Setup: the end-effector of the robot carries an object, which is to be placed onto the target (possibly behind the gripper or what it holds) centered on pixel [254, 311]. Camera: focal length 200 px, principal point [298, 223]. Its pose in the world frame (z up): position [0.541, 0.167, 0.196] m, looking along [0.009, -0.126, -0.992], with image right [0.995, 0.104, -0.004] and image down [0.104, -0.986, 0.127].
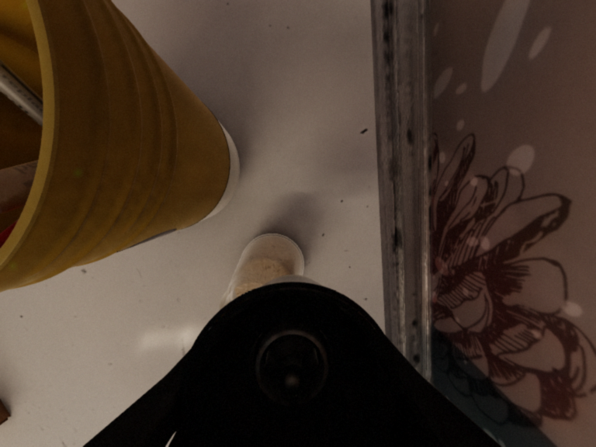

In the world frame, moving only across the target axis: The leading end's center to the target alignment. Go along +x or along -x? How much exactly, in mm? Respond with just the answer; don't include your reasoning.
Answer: 22 mm -x

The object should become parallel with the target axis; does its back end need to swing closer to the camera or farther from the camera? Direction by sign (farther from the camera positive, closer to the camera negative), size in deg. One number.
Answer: 11

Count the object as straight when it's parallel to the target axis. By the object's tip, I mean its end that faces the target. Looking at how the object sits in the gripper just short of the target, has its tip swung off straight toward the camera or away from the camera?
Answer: Its tip has swung 11° away from the camera.

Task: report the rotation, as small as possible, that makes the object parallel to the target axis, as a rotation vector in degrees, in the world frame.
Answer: [11, -1, 0]

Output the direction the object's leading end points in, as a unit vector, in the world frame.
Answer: [-0.02, -0.19, -0.98]

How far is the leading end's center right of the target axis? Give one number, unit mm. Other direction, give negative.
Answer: 21

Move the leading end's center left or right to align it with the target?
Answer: left

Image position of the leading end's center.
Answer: [291, 317]

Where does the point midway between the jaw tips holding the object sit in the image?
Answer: [293, 327]

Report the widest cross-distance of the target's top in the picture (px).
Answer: 70

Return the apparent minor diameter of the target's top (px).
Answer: 65

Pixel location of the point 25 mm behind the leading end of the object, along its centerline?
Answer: [291, 341]

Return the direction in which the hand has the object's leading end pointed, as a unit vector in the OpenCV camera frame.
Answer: [-0.03, 0.06, 1.00]

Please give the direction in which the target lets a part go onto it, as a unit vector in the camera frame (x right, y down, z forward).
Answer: [0.00, -0.13, 0.99]

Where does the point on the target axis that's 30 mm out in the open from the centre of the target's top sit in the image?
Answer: [238, 351]

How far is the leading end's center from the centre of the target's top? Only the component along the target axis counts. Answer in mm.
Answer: 5 mm

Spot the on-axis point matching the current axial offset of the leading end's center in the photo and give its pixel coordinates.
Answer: [251, 317]

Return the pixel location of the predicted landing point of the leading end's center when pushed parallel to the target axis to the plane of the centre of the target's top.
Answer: [292, 312]
